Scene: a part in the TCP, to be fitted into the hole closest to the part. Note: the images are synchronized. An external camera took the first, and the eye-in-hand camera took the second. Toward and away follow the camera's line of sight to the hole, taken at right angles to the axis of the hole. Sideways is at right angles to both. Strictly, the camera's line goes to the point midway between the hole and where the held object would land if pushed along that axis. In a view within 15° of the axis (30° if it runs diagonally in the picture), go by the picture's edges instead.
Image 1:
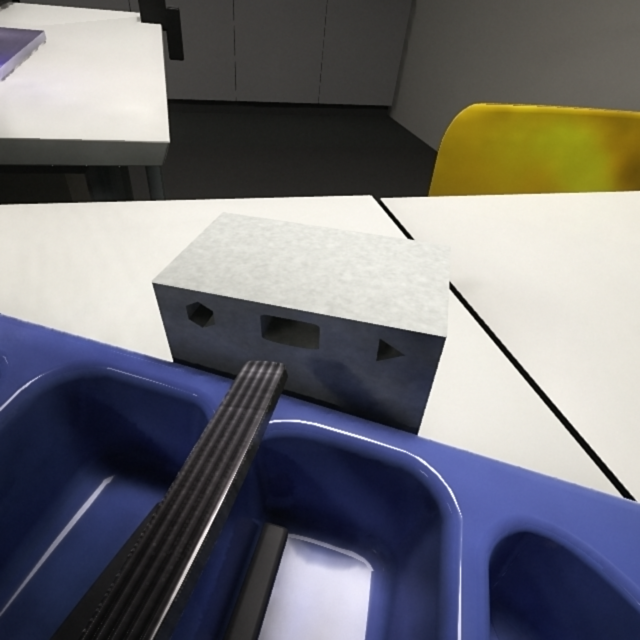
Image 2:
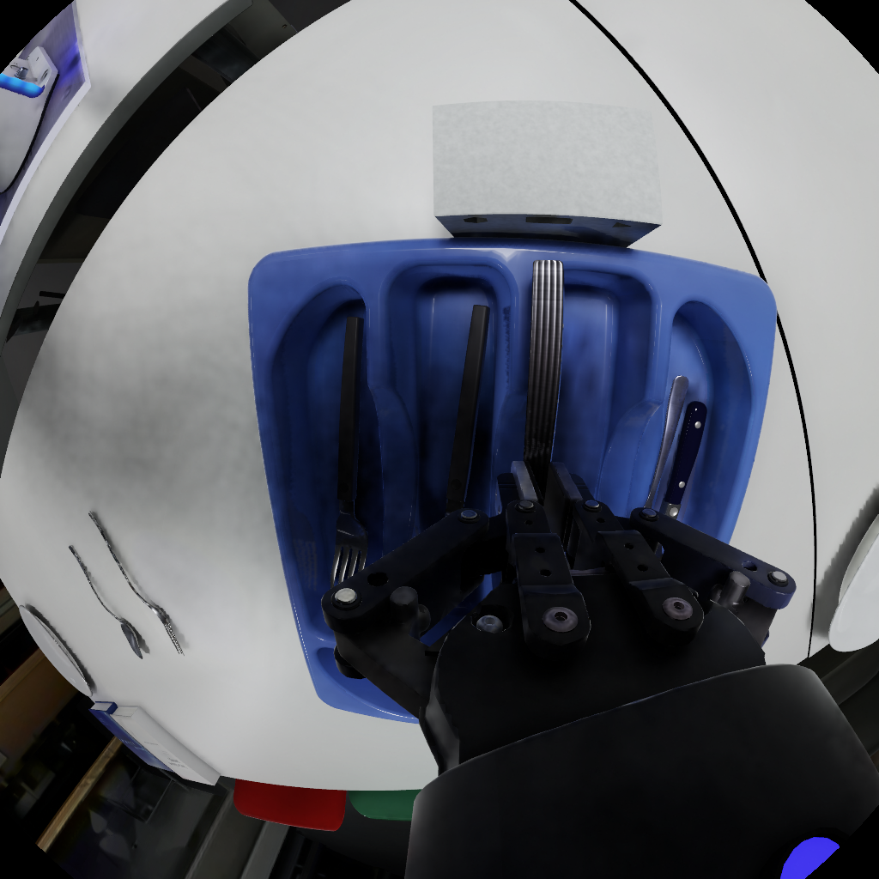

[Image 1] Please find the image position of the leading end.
[267, 367]
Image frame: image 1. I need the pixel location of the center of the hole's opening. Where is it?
[289, 332]
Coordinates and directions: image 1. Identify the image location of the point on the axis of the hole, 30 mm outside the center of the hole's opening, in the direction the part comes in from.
[251, 411]
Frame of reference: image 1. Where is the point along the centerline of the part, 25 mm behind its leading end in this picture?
[225, 447]
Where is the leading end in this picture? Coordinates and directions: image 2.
[548, 260]
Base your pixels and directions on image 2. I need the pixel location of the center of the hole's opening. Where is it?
[548, 220]
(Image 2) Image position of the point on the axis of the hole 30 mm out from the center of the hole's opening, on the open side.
[549, 294]
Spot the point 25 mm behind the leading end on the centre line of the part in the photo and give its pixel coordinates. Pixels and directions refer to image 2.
[546, 324]
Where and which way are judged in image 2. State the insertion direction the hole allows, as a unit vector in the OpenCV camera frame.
[-0.01, -0.95, -0.31]
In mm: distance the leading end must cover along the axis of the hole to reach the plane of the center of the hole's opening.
17 mm
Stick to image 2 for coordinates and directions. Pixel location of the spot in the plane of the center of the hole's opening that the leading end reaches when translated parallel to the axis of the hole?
[547, 219]
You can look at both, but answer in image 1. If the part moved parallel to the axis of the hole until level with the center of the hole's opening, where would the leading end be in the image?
[287, 327]
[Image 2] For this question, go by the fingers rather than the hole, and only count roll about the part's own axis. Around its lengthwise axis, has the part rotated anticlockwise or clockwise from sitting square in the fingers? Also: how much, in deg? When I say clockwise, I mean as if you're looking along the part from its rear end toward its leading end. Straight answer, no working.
20° anticlockwise
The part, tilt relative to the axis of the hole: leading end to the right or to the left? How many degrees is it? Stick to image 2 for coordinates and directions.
1° right
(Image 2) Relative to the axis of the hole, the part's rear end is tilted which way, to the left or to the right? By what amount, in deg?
1° left
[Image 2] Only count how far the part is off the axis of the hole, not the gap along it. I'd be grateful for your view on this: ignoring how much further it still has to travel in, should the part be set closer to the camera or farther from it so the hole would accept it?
farther
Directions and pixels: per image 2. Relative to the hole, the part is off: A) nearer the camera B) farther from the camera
A
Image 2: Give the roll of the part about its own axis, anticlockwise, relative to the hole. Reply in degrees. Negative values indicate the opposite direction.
11
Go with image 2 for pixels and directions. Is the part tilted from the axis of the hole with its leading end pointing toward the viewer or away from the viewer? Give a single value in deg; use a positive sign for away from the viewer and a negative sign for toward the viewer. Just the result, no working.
-1
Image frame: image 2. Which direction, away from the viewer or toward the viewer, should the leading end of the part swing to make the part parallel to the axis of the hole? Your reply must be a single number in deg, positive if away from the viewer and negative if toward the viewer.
1
